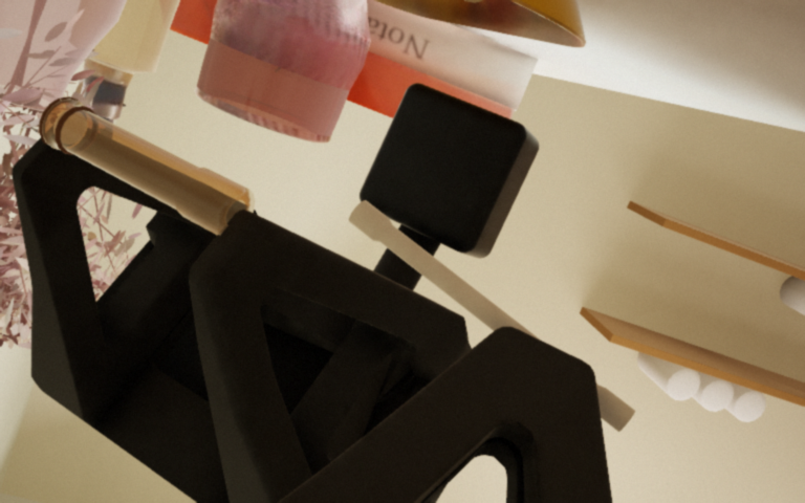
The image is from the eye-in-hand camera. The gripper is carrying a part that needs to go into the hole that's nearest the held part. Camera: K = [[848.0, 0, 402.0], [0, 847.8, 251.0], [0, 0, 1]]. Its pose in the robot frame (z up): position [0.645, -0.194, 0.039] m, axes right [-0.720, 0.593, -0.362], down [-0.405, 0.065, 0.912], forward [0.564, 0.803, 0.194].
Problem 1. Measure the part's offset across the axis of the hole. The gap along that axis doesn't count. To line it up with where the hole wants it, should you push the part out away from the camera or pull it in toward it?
Push out

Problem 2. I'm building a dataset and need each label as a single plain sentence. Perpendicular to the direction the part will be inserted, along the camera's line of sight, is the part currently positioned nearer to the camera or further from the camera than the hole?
It is positioned nearer to the camera.

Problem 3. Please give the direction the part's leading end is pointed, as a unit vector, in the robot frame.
[0.92, -0.32, -0.23]

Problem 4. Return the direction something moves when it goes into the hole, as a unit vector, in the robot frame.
[0.98, -0.19, 0.06]

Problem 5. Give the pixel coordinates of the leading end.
(356, 210)

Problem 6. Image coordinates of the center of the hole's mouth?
(235, 213)

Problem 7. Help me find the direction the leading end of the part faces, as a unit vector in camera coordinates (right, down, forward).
[-0.77, -0.60, 0.22]

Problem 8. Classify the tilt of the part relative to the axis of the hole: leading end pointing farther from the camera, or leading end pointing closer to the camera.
closer

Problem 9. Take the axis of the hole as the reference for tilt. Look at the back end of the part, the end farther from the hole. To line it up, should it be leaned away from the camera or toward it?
Toward it

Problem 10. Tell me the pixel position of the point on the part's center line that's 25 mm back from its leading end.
(485, 311)

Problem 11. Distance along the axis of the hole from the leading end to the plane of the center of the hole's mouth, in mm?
21 mm

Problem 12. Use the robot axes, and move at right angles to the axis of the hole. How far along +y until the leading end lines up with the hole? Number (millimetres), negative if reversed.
0

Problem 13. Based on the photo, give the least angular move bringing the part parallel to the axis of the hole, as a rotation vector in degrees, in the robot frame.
[-4, -16, 8]

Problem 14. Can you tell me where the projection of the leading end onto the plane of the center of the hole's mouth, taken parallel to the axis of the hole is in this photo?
(249, 165)

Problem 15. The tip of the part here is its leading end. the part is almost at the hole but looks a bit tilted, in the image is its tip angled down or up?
its tip is angled up.

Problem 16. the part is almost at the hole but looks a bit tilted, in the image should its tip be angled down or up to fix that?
its tip should be angled down.

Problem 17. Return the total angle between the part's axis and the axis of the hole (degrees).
18
